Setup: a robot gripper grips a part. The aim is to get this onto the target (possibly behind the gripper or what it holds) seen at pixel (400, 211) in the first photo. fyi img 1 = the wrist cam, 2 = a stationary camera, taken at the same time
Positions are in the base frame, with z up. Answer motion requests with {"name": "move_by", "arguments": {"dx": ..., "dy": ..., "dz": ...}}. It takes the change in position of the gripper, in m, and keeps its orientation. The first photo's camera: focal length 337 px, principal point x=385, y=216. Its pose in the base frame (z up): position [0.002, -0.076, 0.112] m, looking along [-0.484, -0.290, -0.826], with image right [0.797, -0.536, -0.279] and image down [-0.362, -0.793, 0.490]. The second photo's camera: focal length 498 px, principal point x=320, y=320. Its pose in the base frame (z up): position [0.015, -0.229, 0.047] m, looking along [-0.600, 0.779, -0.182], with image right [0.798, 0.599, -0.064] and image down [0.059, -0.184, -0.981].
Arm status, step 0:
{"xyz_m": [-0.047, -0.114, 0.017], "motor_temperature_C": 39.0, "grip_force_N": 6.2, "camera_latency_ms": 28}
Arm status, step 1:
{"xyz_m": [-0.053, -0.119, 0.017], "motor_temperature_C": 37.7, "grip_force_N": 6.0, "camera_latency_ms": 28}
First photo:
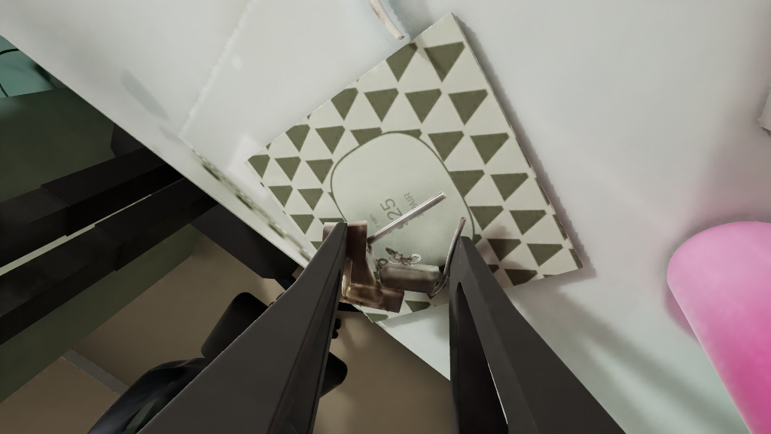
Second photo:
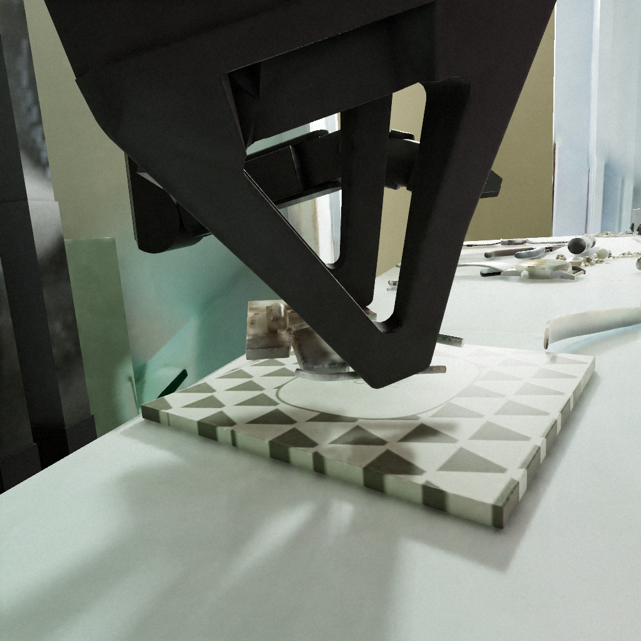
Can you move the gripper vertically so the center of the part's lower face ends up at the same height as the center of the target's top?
{"name": "move_by", "arguments": {"dx": 0.000, "dy": 0.000, "dz": -0.013}}
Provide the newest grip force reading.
6.0 N
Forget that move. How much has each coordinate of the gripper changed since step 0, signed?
[-0.006, -0.005, 0.000]
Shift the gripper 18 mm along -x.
{"name": "move_by", "arguments": {"dx": -0.018, "dy": 0.000, "dz": 0.000}}
